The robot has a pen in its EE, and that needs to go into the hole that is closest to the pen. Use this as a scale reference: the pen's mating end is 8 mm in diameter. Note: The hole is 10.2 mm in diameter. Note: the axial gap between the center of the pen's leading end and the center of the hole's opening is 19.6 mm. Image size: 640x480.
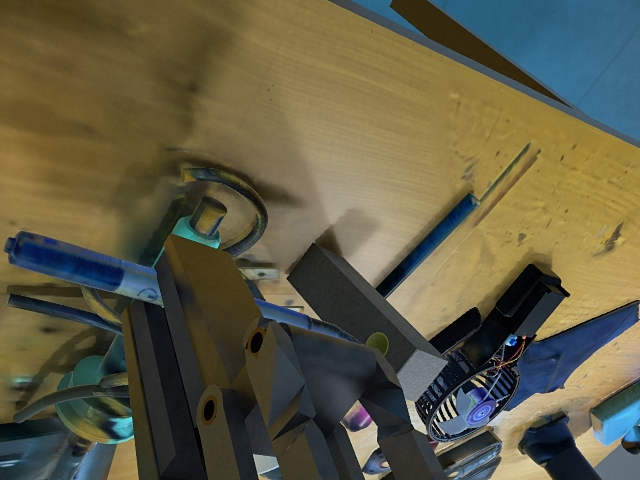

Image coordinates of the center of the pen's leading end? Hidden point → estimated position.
(362, 345)
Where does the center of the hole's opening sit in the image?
(376, 346)
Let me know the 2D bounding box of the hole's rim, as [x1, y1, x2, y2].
[366, 333, 387, 358]
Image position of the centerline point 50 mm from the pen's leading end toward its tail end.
(250, 313)
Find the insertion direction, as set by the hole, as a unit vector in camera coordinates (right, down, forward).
[0.63, 0.33, 0.71]
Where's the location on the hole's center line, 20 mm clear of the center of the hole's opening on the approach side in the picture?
(347, 335)
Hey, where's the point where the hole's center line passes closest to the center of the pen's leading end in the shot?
(347, 335)
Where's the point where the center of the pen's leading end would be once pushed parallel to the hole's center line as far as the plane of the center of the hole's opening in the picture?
(391, 356)
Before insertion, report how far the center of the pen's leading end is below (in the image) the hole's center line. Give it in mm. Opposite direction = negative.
1.7
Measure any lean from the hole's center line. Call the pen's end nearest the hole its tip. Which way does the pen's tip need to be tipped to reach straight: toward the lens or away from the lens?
Away from the lens, by 11°.
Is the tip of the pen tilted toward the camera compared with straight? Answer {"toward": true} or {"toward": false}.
{"toward": true}
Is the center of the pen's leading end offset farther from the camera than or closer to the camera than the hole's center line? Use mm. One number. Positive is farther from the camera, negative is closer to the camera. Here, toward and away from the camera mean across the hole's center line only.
-8.4
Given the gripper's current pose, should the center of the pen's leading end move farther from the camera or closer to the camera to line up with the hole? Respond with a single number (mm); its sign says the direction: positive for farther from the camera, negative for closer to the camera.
8.4
